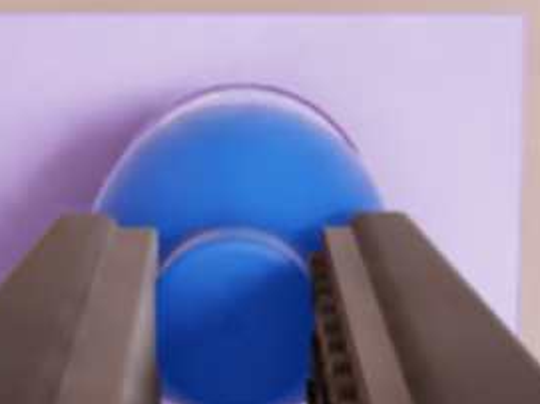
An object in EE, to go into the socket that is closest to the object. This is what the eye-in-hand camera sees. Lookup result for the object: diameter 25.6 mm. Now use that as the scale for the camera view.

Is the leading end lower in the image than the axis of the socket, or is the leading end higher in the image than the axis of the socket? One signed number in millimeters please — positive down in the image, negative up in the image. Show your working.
Leading end at x=243, y=213, socket at x=241, y=219
Gap along the axis ≈ 8.4 mm
Pushed straight in, it lands at x=240, y=218
Its miss has a component of 0.9 px up in the image
Scale that way ≈ 9.92 px/mm
Offset = 0.9 / 9.92 = 0.1 mm
So: -0.1
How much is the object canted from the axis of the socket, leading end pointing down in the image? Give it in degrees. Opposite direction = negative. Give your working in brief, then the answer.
Leading end at x=243, y=213
30 mm back along its center line: x=236, y=289
If it were straight, that would be at x=257, y=189
The difference has a component of 99.6 px down in the image
At about 13.18 px/mm, that's 99.6 / 13.18 = 7.6 mm
Its rear end leans asin(7.6 / 30) = 15° that way, so its leading end points up in the image
So: -15
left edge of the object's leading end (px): x=121, y=212
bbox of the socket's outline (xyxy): [108, 83, 374, 353]
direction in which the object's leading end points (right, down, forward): [0.04, -0.36, 0.93]
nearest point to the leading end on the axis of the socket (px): x=244, y=214
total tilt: 15 degrees
